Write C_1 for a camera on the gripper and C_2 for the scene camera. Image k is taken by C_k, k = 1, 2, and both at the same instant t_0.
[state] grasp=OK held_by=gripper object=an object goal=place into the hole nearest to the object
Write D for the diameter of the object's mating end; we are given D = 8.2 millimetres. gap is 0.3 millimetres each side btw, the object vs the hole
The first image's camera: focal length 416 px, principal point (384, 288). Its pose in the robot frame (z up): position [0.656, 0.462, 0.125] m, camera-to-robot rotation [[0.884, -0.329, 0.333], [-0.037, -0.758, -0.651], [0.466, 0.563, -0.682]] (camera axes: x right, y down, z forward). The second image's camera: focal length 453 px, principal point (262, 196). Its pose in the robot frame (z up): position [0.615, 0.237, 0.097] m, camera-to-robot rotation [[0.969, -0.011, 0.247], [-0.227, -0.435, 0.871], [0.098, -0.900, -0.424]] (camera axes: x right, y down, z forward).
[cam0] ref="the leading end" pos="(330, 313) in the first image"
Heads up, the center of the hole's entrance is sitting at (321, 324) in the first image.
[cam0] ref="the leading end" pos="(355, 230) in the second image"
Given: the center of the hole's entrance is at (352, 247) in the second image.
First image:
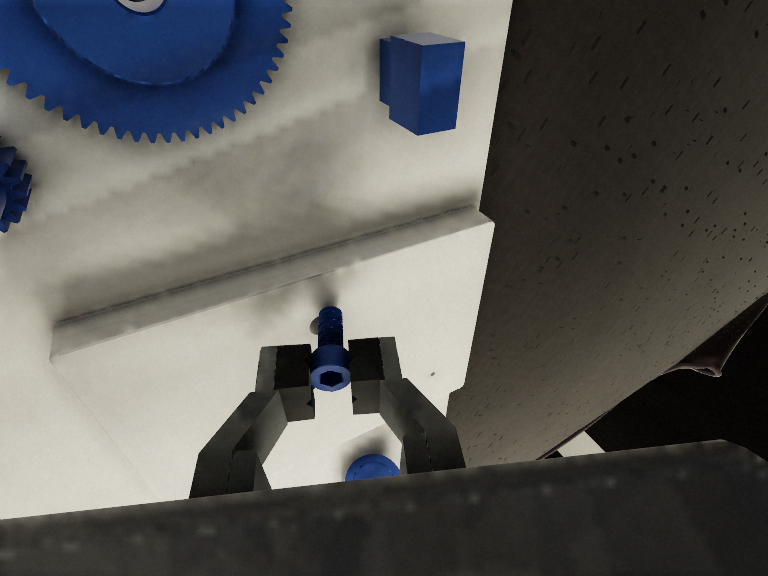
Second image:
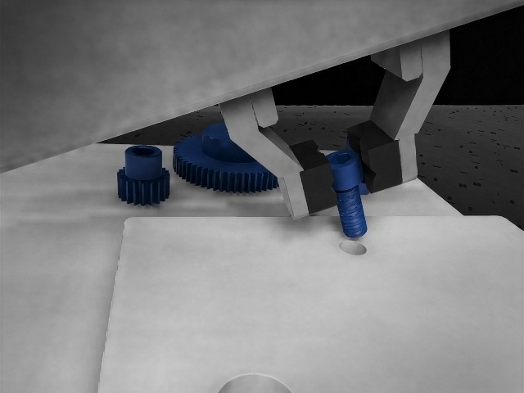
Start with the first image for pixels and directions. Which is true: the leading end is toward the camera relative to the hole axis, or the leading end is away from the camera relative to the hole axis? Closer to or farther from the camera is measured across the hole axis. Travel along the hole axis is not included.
Toward
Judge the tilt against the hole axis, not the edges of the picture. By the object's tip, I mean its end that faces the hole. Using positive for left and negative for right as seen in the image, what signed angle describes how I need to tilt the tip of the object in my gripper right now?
21°
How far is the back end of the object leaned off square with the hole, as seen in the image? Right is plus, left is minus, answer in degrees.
-21°
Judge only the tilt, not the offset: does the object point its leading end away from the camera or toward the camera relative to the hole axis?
Away
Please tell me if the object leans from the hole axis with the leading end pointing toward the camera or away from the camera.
Away
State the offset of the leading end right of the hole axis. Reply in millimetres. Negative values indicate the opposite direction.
+5
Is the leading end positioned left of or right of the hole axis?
Right
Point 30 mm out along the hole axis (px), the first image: (356, 385)
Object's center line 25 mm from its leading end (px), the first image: (330, 369)
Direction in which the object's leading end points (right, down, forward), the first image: [-0.10, -0.63, 0.77]
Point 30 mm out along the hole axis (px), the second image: (370, 163)
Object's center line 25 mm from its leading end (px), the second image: (341, 168)
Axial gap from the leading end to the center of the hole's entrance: 3 mm
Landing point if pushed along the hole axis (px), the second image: (354, 237)
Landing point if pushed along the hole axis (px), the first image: (327, 309)
